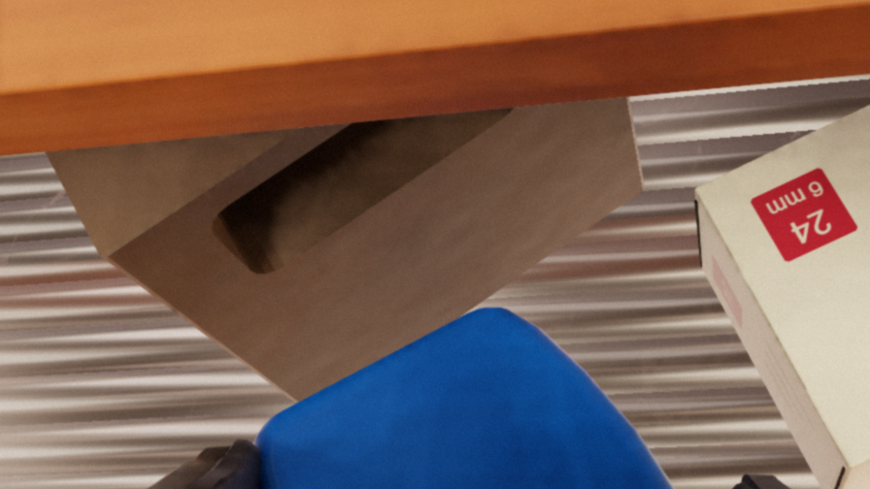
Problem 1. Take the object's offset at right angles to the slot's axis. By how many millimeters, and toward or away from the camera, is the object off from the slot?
4.7 mm away from the camera.
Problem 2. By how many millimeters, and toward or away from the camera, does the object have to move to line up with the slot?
4.7 mm toward the camera.
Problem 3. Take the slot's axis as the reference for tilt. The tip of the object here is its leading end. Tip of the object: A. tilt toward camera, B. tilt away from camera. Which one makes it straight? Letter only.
A
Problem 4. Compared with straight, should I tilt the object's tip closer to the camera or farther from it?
Closer to the camera.
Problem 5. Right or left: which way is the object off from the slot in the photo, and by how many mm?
Left, 15.8 mm
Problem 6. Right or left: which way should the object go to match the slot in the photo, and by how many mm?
Right, 15.8 mm
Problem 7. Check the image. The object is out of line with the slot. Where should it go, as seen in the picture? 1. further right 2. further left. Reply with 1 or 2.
1
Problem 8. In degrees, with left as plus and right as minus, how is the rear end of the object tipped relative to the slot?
+2°
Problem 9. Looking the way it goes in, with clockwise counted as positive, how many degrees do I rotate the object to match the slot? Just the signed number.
-13
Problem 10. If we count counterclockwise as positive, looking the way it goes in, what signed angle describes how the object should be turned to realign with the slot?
13°
